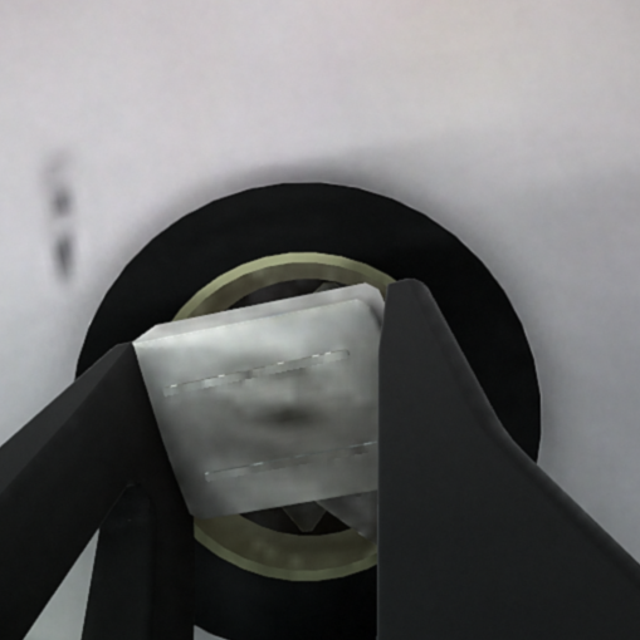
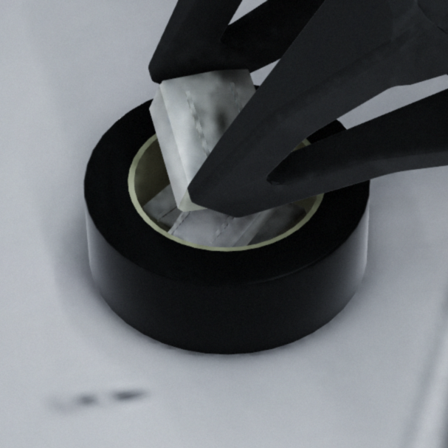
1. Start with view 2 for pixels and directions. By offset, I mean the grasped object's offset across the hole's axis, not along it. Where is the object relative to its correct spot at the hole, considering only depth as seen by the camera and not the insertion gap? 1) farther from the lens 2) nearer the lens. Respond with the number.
2
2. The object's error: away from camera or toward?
Toward the camera.
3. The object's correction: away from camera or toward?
Away from the camera.
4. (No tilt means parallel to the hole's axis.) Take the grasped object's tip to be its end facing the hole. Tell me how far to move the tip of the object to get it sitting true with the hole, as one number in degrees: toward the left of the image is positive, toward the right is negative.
-17.2°
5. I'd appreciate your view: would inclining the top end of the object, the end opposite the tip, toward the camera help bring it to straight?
No
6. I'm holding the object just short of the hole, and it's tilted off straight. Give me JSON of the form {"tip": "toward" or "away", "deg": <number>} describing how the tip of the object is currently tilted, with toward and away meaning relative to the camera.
{"tip": "away", "deg": 7.5}
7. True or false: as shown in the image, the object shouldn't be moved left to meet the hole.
True
